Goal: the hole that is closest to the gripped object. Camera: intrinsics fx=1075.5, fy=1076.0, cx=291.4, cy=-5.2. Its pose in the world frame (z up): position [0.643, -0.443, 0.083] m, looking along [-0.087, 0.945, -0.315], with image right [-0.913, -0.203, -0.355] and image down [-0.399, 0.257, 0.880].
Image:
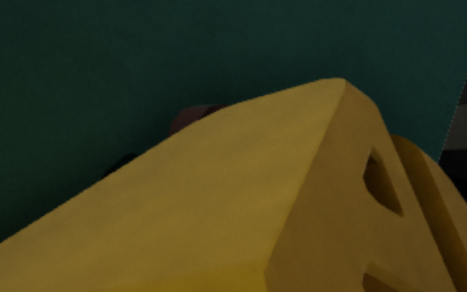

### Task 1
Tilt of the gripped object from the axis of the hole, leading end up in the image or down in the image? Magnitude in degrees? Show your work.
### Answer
Leading end at [196, 151]
10 mm back along its center line: [285, 149]
If it were straight, that would be at [273, 167]
The difference has a component of 21.4 px up in the image
At about 12.07 px/mm, that's 21.4 / 12.07 = 1.8 mm
Its back end leans asin(1.8 / 10) = 10° that way, so its leading end points down in the image
Final answer: Down, 10°
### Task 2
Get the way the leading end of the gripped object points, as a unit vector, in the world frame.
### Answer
[0.64, 0.74, 0.20]
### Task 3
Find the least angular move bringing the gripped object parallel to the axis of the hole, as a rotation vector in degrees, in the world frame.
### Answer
[-9, 7, 5]
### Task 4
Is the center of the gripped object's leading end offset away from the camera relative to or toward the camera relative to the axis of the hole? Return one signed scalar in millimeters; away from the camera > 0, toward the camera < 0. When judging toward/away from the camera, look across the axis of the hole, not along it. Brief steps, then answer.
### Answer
Leading end at [196, 151], hole at [137, 205]
Gap along the axis ≈ 5.9 mm
Pushed straight in, it lands at [156, 143]
Its miss has a component of 3.3 px away from the camera
Scale that way ≈ 8.49 px/mm
Offset = 3.3 / 8.49 = 0.4 mm
Final answer: 0.4
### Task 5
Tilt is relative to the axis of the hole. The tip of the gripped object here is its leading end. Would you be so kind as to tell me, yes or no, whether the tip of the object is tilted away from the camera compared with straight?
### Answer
No
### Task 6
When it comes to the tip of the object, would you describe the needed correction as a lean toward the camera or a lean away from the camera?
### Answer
Away
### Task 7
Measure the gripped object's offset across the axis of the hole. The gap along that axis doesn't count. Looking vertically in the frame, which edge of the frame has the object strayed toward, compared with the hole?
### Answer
The top edge
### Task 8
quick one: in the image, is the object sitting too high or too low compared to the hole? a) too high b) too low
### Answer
a
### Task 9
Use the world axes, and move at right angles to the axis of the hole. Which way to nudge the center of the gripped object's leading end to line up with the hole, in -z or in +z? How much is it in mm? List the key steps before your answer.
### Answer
Move down in the image ≈ 5.9 mm, along [-0.16, 0.11, 0.98]
Move away from the camera ≈ -0.4 mm, along [-0.80, 0.57, -0.19]
z: 5.9 × 0.98 + -0.4 × -0.19 = 5.9 mm
Final answer: +z, 5.9 mm
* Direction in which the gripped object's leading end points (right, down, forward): [-0.80, 0.11, 0.59]
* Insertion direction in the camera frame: [-0.70, -0.03, 0.71]
